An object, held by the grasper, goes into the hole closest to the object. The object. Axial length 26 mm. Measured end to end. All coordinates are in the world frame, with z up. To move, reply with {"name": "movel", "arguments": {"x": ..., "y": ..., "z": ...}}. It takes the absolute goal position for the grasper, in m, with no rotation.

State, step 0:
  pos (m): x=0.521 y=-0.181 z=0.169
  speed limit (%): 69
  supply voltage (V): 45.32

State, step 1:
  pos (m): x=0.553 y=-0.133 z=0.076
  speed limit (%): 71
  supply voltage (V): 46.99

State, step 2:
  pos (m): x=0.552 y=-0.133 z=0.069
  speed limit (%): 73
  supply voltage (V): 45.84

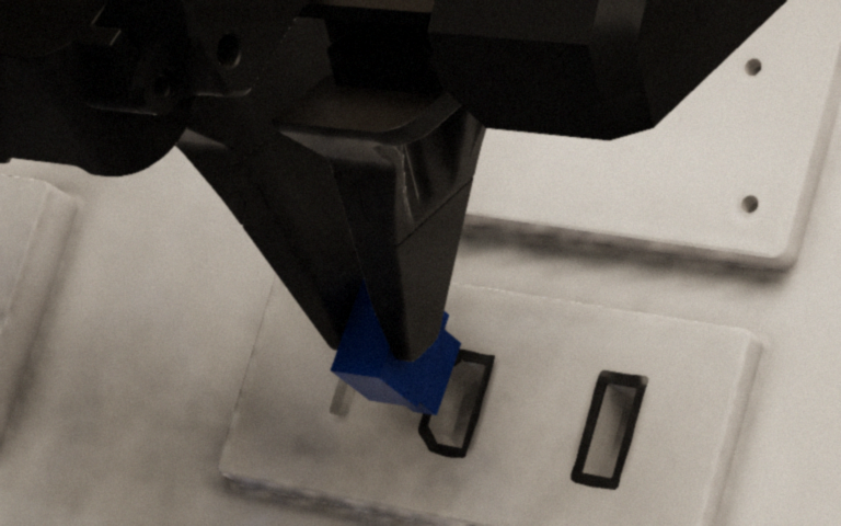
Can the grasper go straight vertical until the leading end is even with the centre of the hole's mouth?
{"name": "movel", "arguments": {"x": 0.552, "y": -0.133, "z": 0.064}}
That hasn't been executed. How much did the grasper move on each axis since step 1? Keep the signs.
x=-0.001 y=0.000 z=-0.007
